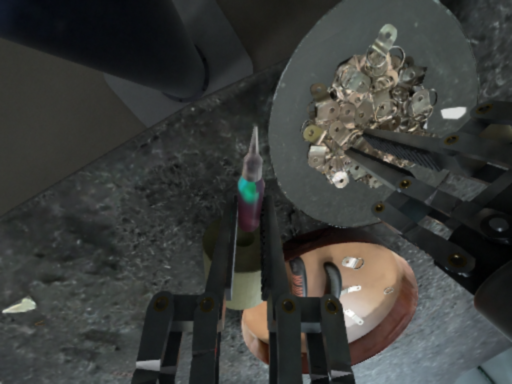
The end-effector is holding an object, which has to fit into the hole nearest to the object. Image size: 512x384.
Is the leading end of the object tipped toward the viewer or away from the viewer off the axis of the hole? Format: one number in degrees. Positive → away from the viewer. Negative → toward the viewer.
13
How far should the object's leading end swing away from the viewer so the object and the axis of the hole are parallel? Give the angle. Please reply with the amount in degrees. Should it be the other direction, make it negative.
-13
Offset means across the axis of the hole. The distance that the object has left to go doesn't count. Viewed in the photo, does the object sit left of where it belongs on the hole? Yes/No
No
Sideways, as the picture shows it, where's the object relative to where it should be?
Too far right
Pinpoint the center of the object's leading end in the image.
[248, 223]
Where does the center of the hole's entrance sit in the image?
[243, 237]
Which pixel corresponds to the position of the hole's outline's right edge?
[254, 238]
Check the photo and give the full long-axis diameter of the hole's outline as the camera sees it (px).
24
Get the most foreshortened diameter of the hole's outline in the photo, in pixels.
17
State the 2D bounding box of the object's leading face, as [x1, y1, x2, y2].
[237, 215, 258, 232]
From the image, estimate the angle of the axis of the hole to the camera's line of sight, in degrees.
44
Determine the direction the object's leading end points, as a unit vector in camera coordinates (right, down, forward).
[-0.07, 0.70, 0.71]
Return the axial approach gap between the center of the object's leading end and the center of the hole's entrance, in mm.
15
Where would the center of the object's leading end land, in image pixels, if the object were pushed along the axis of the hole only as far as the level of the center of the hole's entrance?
[247, 236]
